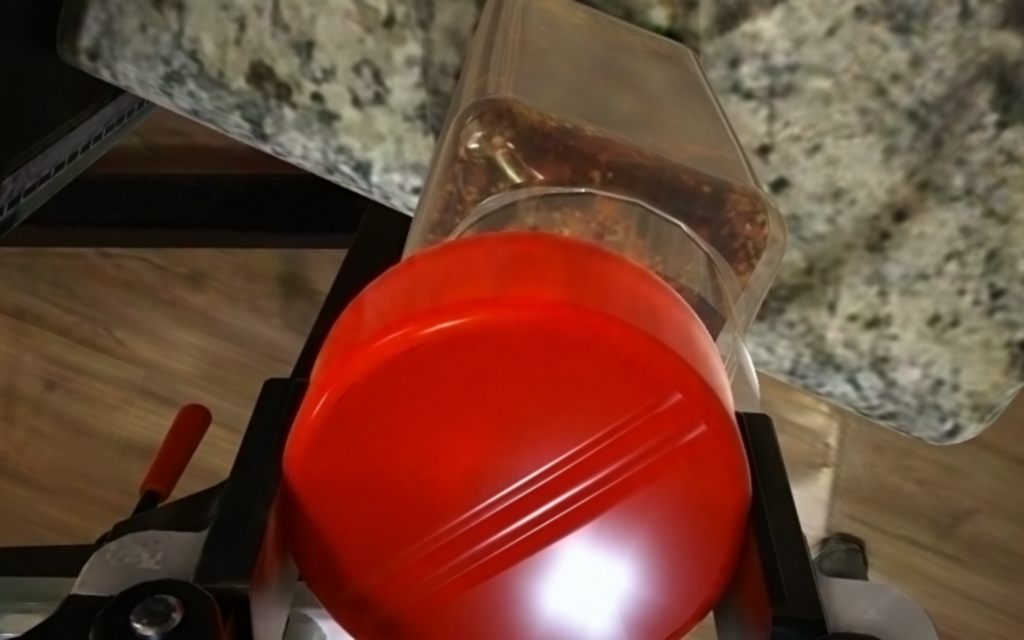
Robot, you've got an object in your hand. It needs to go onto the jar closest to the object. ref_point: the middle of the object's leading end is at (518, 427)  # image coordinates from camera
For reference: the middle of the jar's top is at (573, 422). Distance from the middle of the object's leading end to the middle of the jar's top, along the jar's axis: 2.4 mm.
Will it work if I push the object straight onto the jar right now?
No. Swing the object's rear end 3° away from the viewer, pivoting on its leading end. Move the object 7.5 mm to the right. Then push it straight on.

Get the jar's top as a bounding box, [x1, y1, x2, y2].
[390, 253, 759, 566]

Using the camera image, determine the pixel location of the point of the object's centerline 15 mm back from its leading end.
(515, 488)

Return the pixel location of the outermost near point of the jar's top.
(580, 252)

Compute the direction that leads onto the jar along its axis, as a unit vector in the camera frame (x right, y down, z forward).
[0.04, -0.46, 0.89]

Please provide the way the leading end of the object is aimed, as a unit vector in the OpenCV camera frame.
[0.03, -0.41, 0.91]

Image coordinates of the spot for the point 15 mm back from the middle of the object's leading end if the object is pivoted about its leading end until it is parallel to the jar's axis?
(514, 494)

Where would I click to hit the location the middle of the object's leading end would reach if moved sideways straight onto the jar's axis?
(573, 432)

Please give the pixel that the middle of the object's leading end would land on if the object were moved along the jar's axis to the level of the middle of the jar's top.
(519, 417)
